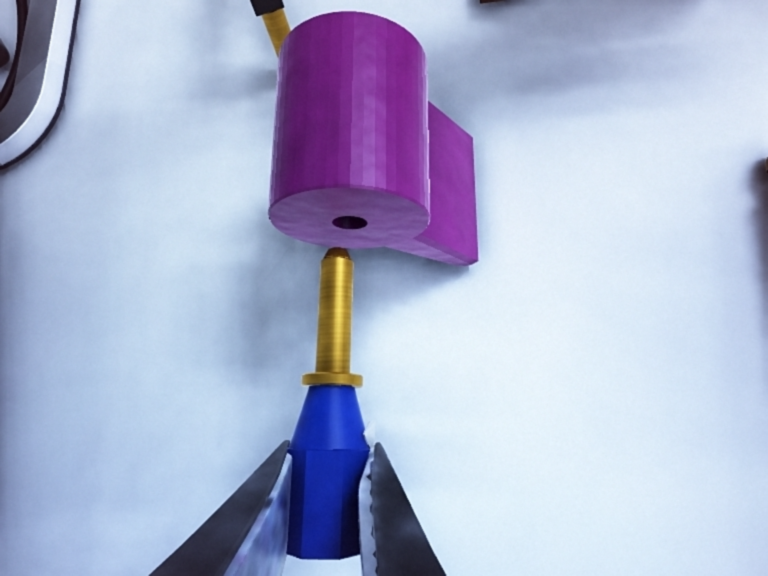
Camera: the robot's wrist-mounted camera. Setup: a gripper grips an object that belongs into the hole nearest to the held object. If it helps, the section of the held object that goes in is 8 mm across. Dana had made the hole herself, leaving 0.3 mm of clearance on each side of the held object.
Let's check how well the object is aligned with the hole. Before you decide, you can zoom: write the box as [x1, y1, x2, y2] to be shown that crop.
[260, 190, 440, 370]
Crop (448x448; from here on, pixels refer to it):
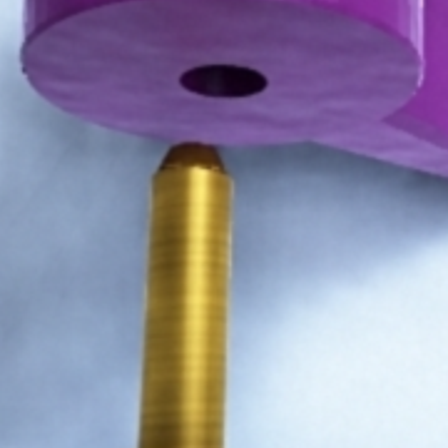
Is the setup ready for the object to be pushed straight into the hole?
No. Move the object 2.8 mm to the right and 1.7 mm toward the viewer. Then slide it straight in.
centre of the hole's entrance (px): [223, 81]
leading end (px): [193, 149]
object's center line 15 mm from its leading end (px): [187, 297]
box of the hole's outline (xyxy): [179, 64, 267, 98]
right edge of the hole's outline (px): [267, 83]
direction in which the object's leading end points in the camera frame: [0.01, -0.96, 0.27]
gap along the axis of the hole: 6.5 mm
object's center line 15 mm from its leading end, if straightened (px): [188, 298]
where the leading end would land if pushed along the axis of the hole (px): [195, 87]
